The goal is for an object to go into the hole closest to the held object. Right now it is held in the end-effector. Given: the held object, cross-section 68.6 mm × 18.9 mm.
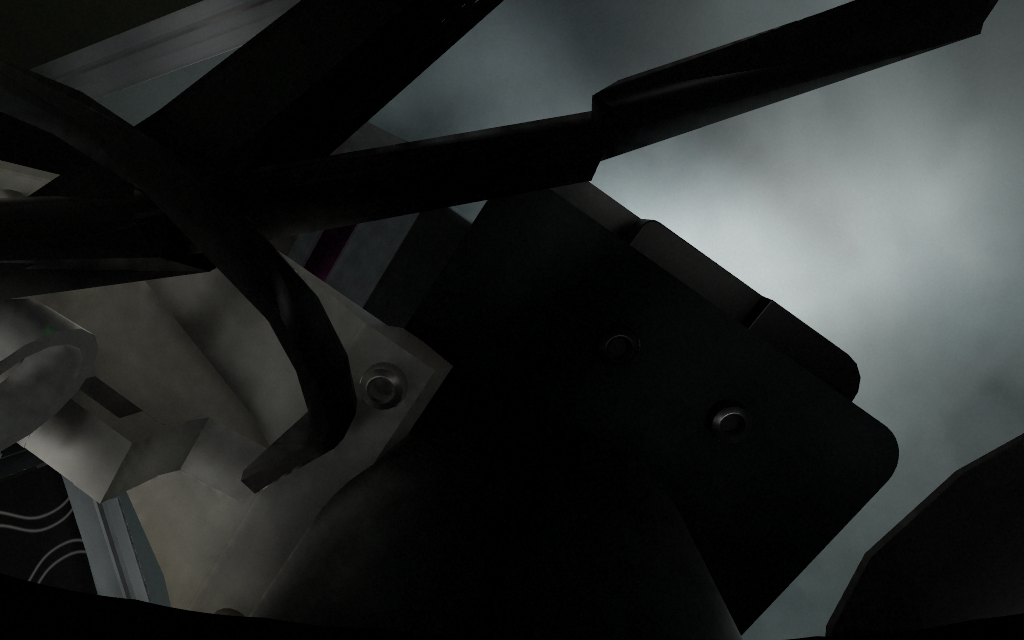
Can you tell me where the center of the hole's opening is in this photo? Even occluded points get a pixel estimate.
[312, 279]
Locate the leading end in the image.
[386, 282]
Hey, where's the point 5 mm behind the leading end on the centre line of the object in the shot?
[397, 290]
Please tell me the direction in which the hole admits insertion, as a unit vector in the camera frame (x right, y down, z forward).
[-0.81, -0.58, 0.08]
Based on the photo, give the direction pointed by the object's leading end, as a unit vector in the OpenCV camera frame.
[-0.80, -0.58, 0.15]
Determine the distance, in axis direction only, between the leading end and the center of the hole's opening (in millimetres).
31 mm
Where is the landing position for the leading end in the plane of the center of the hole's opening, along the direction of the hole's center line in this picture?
[316, 231]
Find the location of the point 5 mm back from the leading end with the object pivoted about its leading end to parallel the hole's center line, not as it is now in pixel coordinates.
[398, 290]
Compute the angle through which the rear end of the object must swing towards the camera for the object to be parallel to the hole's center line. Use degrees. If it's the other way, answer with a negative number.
-4
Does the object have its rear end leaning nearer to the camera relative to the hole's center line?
Yes
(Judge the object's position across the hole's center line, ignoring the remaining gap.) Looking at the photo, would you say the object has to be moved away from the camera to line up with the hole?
Yes
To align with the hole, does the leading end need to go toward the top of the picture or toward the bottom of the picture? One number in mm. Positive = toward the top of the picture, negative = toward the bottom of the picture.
-15
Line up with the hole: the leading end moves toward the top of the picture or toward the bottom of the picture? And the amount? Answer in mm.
Down, 15 mm
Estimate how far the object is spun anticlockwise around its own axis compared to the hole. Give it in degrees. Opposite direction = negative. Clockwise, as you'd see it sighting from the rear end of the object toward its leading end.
-1
